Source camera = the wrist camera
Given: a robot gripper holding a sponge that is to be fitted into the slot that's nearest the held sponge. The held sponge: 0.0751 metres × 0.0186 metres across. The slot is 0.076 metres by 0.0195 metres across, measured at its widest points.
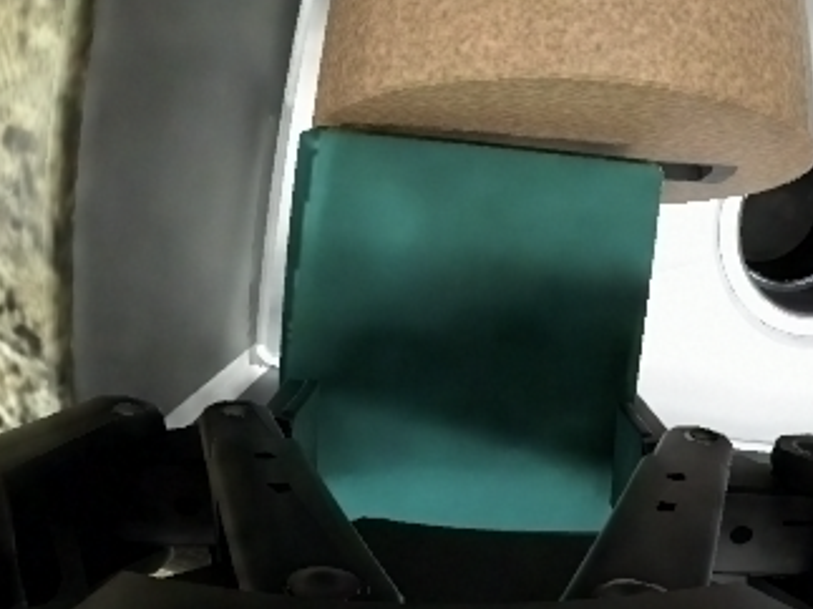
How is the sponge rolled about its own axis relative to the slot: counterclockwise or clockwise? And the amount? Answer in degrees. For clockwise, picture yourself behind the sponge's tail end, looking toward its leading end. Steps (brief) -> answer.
Across its leading end, its midline runs from [315, 126] to [658, 161]
Matched to the slot, that would run from [316, 126] to [659, 161]
So it's rolled about 1° clockwise
Answer: 1 degree clockwise
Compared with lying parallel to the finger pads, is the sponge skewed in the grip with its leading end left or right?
Right
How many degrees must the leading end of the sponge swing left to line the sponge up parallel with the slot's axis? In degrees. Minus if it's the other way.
+3
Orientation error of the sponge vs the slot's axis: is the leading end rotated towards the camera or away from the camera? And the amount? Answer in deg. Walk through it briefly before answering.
If it were straight, the sponge would be seen about 75° from end-on
It's seen about 84° from end-on
Its tail end leans 84 - 75 = 9° away from the camera, so its leading end points towards the camera
Answer: 9 degrees towards
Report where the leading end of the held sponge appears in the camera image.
[485, 142]
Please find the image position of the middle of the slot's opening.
[564, 165]
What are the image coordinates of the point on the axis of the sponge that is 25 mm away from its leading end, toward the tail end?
[472, 261]
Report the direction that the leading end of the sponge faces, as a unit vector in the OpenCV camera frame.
[0.10, -0.99, 0.01]
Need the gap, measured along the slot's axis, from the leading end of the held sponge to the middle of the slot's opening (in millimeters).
2.9
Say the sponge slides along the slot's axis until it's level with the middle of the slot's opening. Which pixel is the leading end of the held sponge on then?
[486, 129]
